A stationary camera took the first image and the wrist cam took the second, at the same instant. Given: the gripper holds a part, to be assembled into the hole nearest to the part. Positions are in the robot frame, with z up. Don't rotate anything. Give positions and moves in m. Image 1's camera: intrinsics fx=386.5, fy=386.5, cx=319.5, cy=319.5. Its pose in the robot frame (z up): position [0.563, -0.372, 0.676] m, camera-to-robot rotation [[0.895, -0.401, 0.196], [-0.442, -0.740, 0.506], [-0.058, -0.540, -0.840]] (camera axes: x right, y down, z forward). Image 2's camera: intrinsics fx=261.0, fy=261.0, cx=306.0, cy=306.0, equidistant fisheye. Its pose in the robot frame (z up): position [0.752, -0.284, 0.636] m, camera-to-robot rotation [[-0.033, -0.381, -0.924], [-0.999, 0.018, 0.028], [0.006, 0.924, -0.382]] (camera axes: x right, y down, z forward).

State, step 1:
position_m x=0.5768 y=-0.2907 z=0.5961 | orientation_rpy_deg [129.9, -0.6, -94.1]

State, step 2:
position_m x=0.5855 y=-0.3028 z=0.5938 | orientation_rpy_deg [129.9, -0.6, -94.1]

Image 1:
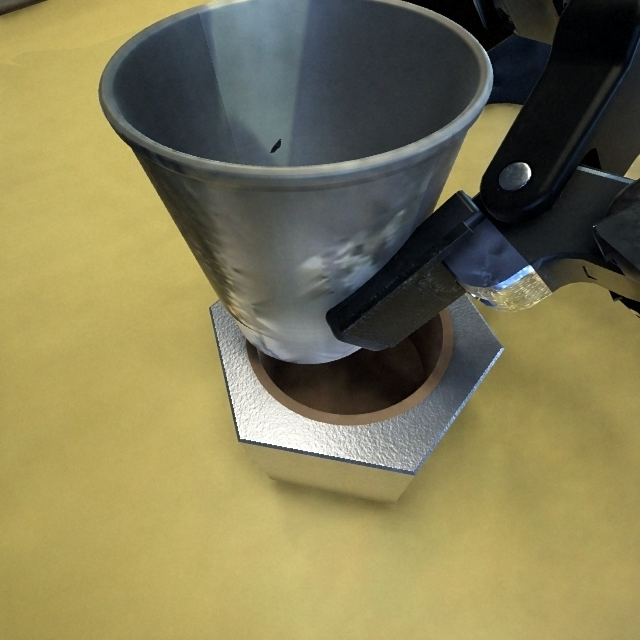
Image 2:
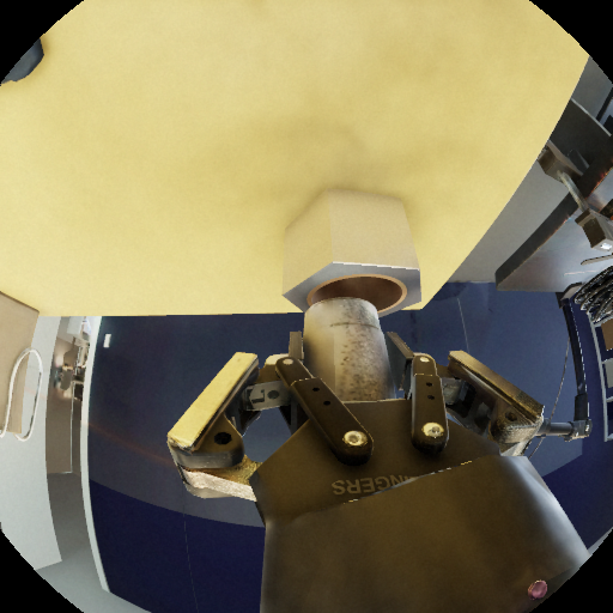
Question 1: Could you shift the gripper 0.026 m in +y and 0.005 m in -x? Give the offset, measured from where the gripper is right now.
x=-0.0050 y=0.0260 z=0.0000
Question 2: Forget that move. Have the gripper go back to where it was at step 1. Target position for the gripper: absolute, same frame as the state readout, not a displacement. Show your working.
Now at x=0.5855 y=-0.3028 z=0.5938
Move by x=-0.0087 y=0.0121 z=0.0023
x: 0.5855 - 0.0087 = 0.5768
y: -0.3028 + 0.0121 = -0.2907
z: 0.5938 + 0.0023 = 0.5961
Answer: x=0.5768 y=-0.2907 z=0.5961
